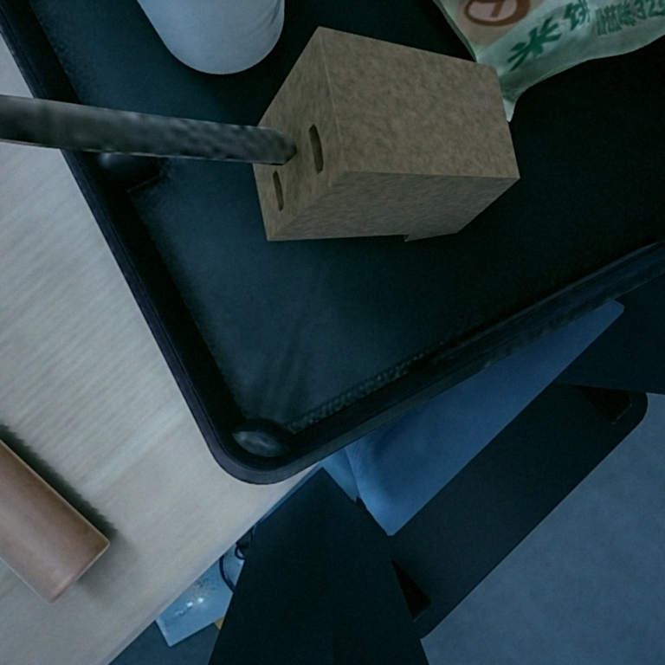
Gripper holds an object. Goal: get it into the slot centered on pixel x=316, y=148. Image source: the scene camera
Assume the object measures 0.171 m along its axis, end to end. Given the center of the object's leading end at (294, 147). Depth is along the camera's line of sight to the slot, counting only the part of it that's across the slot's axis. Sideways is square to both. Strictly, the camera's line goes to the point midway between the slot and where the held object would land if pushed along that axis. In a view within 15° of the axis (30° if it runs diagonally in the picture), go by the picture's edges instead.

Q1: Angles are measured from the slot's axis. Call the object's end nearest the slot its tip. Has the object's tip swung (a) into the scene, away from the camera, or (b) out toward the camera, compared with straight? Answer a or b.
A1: a
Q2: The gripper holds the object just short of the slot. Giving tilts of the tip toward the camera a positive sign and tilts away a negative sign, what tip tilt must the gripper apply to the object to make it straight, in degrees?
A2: +4°
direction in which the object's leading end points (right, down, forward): [0.82, -0.15, 0.56]
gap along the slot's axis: 1.1 mm
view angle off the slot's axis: 61°
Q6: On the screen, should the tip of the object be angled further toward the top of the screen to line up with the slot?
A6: Yes
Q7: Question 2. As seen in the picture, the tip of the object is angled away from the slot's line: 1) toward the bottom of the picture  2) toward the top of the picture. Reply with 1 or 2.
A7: 1
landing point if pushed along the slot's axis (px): (298, 148)
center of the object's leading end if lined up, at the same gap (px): (313, 147)
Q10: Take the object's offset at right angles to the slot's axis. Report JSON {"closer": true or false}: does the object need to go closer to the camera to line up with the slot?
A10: {"closer": true}
